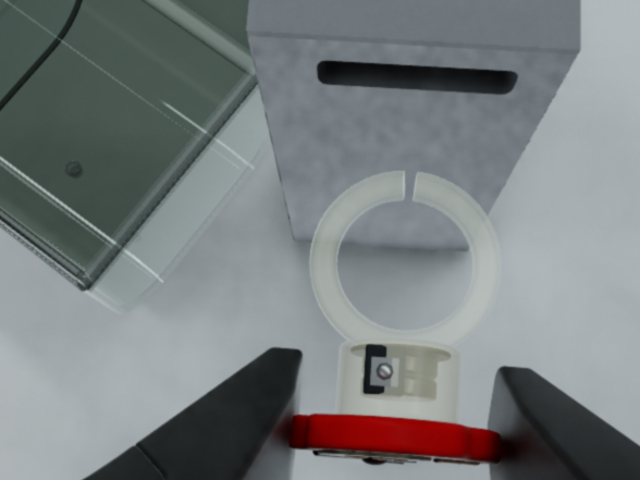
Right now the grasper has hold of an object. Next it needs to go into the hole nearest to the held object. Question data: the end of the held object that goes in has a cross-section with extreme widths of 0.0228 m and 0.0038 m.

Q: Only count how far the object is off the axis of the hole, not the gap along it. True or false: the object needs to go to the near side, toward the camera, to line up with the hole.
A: False
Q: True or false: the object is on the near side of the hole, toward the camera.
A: True
